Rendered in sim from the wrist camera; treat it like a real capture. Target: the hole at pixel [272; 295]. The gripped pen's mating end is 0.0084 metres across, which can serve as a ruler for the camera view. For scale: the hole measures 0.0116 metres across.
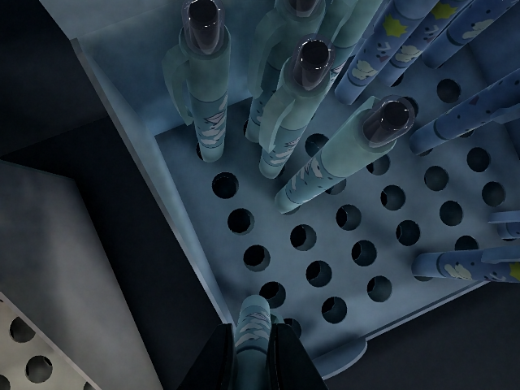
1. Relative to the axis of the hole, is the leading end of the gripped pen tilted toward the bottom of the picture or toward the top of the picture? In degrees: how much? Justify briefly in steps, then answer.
Leading end at [255, 303]
50 mm back along its center line: [253, 331]
If it were straight, that would be at [266, 335]
The difference has a component of 4.9 px toward the top of the picture
At about 3.24 px/mm, that's 4.9 / 3.24 = 1.5 mm
Its tail end leans asin(1.5 / 50) = 2° that way, so its leading end points toward the bottom of the picture
Answer: 2° down

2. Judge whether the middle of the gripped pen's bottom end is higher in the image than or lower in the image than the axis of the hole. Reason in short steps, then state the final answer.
Leading end at [255, 303], hole at [272, 295]
Gap along the axis ≈ 1.1 mm
Pushed straight in, it lands at [255, 303]
Its miss has a component of 7.8 px toward the bottom of the picture
Scale that way ≈ 2.36 px/mm
Offset = 7.8 / 2.36 = 3.3 mm
Answer: Lower

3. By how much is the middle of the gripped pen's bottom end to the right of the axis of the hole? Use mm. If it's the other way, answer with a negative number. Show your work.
Leading end at [255, 303], hole at [272, 295]
Gap along the axis ≈ 1.1 mm
Pushed straight in, it lands at [255, 303]
Its miss has a component of 17.1 px to the left
Scale that way ≈ 2.33 px/mm
Offset = 17.1 / 2.33 = 7.3 mm
Answer: -7.3
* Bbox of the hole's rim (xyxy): [259, 281, 286, 308]
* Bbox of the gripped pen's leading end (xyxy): [245, 293, 265, 313]
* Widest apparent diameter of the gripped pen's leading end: 20 px
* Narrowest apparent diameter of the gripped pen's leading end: 19 px
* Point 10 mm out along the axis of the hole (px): [275, 299]
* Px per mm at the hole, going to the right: 2.3
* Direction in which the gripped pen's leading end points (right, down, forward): [0.00, 0.07, 1.00]
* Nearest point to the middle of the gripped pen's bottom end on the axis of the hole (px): [272, 295]
